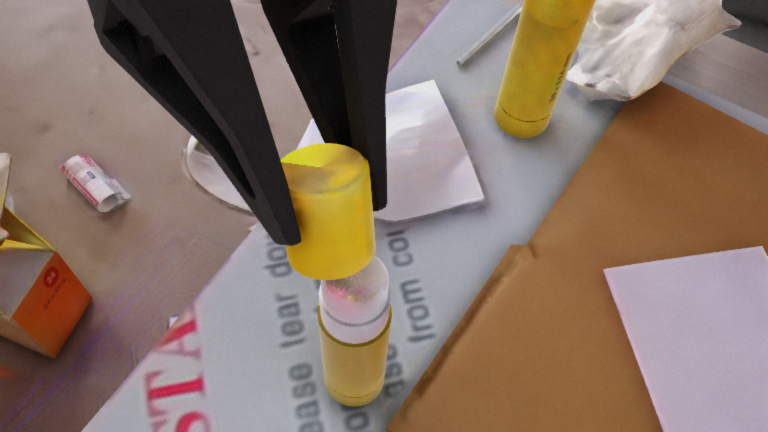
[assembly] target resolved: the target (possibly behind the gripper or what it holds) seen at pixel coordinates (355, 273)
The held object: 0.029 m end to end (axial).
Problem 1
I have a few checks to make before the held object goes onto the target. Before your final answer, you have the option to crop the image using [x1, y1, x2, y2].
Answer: [240, 170, 430, 360]
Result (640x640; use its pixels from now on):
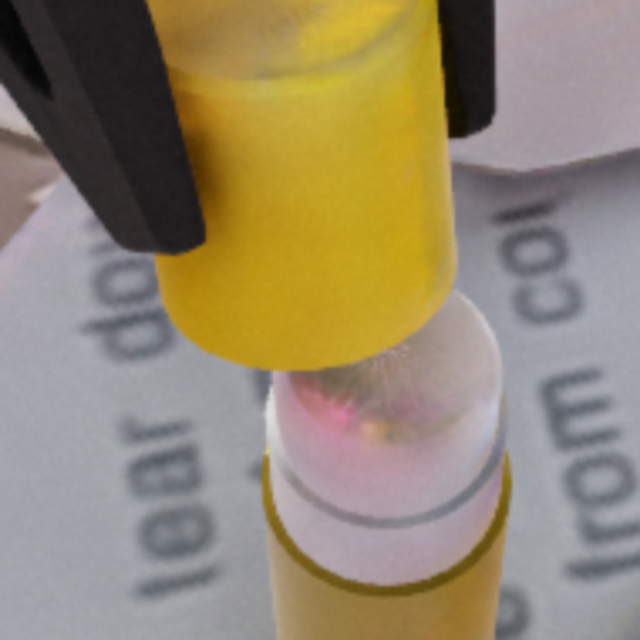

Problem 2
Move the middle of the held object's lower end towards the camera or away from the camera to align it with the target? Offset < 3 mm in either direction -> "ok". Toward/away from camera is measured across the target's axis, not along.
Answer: Towards

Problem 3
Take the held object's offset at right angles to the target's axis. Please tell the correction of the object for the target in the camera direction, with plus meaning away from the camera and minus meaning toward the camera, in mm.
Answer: -4 mm

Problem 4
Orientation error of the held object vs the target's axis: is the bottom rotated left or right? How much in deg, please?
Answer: 4 deg right

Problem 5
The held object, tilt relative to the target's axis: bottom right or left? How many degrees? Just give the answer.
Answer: 4 deg right

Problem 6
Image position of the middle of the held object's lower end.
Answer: (308, 267)

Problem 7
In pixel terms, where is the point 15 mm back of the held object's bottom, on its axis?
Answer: (290, 131)

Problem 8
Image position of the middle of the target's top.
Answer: (388, 347)

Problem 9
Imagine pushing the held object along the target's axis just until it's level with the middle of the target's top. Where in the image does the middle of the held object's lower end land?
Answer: (310, 306)

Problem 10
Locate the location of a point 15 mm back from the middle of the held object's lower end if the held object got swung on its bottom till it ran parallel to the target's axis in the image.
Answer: (304, 179)

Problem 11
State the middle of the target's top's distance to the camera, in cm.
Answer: 20.5 cm

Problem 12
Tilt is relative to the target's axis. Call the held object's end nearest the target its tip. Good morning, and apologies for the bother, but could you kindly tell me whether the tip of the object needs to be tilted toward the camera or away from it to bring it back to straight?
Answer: Away

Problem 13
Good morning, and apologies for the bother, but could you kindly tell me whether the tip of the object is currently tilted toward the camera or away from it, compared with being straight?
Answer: Toward

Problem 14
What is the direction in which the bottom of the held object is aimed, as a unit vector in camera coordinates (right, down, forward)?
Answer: [0.05, 0.78, 0.62]

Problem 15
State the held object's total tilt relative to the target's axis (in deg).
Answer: 21
